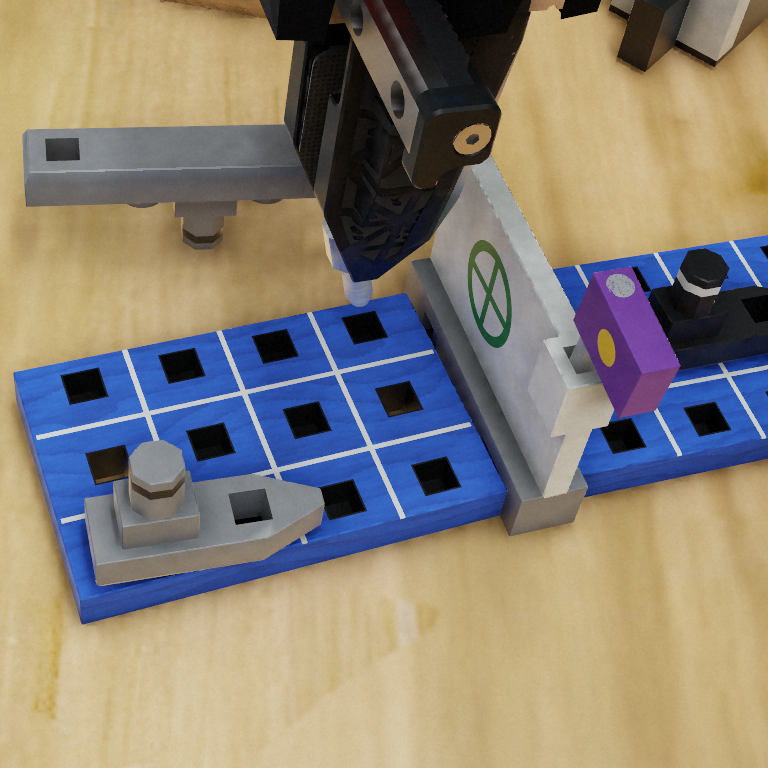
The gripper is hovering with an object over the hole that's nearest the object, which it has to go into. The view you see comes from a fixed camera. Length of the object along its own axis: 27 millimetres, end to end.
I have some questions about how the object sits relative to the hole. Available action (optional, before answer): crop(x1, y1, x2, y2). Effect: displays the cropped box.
crop(270, 260, 390, 380)
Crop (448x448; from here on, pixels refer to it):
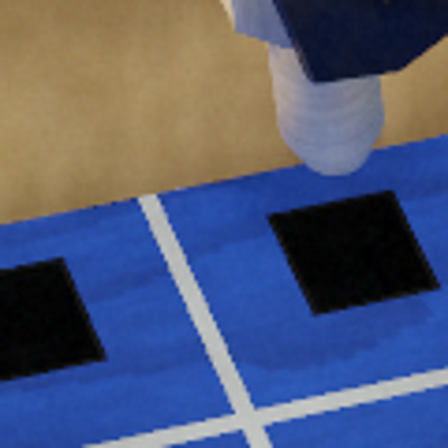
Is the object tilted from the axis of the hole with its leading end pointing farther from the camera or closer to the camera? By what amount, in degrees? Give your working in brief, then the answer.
If it were straight, the object would be seen about 43° from end-on
It's seen about 40° from end-on
Its tail end leans 43 - 40 = 3° closer to the camera, so its leading end points farther from the camera
Answer: farther, 3 deg
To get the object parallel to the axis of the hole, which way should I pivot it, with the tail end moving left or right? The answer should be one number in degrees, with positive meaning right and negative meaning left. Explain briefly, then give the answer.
Leading end at [335, 151]
10 mm back along its center line: [321, 44]
If it were straight, that would be at [355, 38]
The difference has a component of 32.8 px left
At about 16.88 px/mm, that's 32.8 / 16.88 = 1.9 mm
Its tail end leans asin(1.9 / 10) = 11° that way, so its leading end points right
Answer: 11
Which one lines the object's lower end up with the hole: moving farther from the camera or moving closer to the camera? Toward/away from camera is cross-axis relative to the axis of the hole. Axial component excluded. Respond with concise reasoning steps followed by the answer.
Leading end at [335, 151], hole at [353, 252]
Gap along the axis ≈ 10.8 mm
Pushed straight in, it lands at [315, 268]
Its miss has a component of 22.8 px closer to the camera
Scale that way ≈ 11.99 px/mm
Offset = 22.8 / 11.99 = 1.9 mm
Answer: farther
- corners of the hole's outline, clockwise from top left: [272, 218], [389, 194], [434, 286], [316, 310]
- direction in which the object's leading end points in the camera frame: [0.07, 0.59, 0.80]
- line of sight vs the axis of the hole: 42 deg
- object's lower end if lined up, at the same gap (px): [374, 135]
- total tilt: 12 deg
